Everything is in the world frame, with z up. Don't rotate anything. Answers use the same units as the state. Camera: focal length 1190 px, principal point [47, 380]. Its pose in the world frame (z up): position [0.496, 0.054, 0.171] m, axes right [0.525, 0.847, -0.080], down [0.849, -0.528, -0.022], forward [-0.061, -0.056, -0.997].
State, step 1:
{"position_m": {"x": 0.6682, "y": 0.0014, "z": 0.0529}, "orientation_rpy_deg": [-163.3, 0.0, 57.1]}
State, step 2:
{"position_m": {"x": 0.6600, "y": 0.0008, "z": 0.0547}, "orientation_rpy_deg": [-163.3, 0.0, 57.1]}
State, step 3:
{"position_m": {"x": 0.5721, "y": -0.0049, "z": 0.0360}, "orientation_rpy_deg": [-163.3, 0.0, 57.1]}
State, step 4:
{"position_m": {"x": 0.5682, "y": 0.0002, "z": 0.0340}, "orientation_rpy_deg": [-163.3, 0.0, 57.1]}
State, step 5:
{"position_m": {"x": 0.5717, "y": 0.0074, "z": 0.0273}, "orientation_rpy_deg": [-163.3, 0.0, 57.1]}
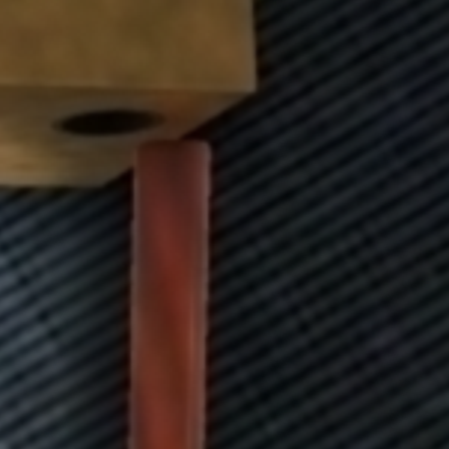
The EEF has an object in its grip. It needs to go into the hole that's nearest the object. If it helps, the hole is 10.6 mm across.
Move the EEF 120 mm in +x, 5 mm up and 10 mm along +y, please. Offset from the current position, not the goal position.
{"x": 0.1200, "y": 0.0100, "z": 0.0050}
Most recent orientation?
[-163.3, 0.0, 57.1]
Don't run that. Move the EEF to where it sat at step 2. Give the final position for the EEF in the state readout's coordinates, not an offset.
{"x": 0.6600, "y": 0.0008, "z": 0.0547}
